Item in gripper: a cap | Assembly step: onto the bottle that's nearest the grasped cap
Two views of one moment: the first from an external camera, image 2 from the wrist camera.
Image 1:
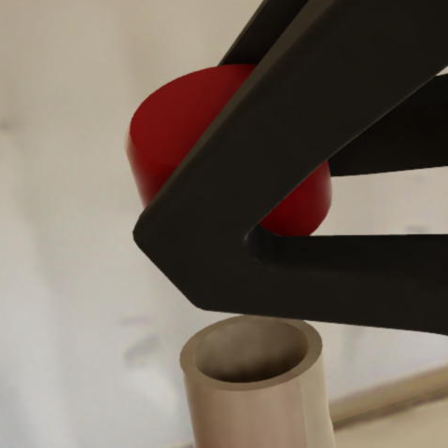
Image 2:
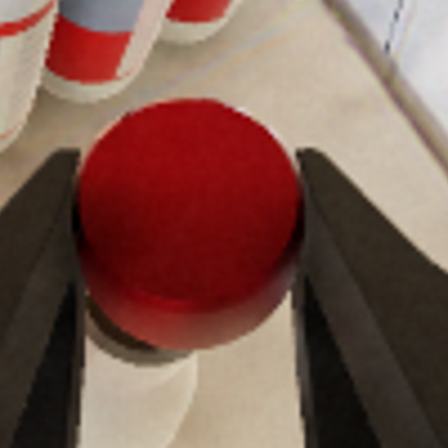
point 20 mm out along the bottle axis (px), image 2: (182, 242)
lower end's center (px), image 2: (188, 244)
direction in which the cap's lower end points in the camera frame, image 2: [-0.03, 0.52, 0.85]
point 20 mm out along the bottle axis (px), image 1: (233, 226)
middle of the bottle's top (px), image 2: (146, 290)
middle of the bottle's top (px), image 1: (251, 349)
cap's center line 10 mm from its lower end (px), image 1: (225, 142)
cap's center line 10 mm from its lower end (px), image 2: (188, 212)
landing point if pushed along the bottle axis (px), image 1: (260, 350)
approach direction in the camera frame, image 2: [-0.28, 0.49, 0.82]
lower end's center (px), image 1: (240, 203)
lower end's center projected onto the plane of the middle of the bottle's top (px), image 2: (144, 301)
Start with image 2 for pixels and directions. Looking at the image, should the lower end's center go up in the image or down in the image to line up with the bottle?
up
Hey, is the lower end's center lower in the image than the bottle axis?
yes
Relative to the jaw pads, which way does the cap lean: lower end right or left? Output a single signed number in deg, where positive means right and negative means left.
0
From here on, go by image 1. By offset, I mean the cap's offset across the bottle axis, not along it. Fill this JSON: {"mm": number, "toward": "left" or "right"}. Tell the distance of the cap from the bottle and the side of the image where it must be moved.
{"mm": 1.4, "toward": "left"}
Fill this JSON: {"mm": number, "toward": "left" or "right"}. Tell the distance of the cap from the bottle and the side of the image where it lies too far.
{"mm": 1.4, "toward": "right"}
